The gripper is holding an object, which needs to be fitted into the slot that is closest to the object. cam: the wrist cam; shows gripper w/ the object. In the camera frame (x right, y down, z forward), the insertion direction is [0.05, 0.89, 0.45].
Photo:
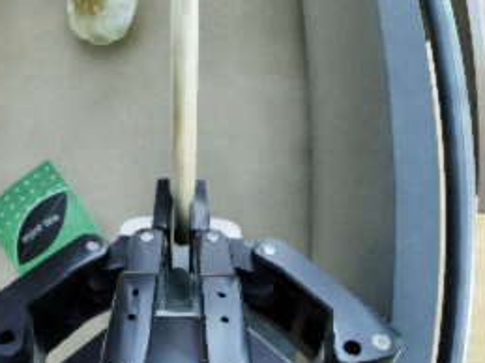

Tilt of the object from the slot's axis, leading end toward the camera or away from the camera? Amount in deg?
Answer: Toward, 8°
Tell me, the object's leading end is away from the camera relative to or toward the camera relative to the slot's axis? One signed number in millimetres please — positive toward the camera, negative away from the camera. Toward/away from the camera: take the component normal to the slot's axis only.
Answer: -3.7
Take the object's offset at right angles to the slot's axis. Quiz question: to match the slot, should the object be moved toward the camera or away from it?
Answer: Toward it
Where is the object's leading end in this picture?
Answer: (182,239)
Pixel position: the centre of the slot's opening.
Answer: (178,282)
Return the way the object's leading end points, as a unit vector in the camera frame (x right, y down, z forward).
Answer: [-0.01, 0.95, 0.32]
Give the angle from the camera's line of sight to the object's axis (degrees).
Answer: 69°
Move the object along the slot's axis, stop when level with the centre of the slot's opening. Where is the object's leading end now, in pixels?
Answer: (184,277)
